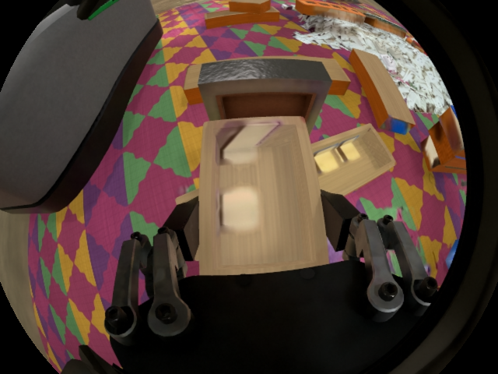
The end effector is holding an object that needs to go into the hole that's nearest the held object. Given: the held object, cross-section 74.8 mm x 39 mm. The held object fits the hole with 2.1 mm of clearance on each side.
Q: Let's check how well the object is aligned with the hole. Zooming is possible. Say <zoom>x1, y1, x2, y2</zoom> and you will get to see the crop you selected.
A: <zoom>130, 80, 390, 340</zoom>
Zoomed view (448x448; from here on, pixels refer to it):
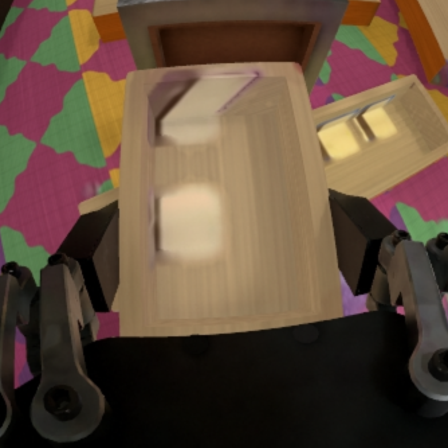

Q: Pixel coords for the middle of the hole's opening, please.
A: [235, 52]

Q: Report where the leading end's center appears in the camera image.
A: [214, 90]

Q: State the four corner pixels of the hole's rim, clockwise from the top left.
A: [154, 28], [315, 24], [297, 75], [166, 80]

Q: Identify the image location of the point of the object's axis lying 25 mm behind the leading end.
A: [218, 136]

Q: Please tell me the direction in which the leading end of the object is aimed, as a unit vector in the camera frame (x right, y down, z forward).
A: [-0.05, -0.95, 0.32]

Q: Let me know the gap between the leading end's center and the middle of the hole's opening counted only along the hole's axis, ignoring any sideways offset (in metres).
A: 0.0279

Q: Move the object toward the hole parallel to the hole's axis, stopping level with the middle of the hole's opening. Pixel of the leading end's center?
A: [210, 47]

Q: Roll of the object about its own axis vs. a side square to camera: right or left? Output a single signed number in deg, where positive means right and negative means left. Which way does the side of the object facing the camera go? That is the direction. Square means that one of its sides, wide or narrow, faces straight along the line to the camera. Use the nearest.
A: 2

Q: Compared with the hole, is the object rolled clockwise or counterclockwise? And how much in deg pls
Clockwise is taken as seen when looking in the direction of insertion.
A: 0 degrees

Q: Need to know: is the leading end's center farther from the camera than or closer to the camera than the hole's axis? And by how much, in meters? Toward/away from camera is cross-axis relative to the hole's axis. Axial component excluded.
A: 0.0058 m closer

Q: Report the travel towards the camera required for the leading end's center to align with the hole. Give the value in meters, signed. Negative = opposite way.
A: -0.0058

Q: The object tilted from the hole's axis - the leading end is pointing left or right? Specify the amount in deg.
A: 0 degrees

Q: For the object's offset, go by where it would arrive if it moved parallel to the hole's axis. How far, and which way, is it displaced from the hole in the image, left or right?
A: 12.4 mm left

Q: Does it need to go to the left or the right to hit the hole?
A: right
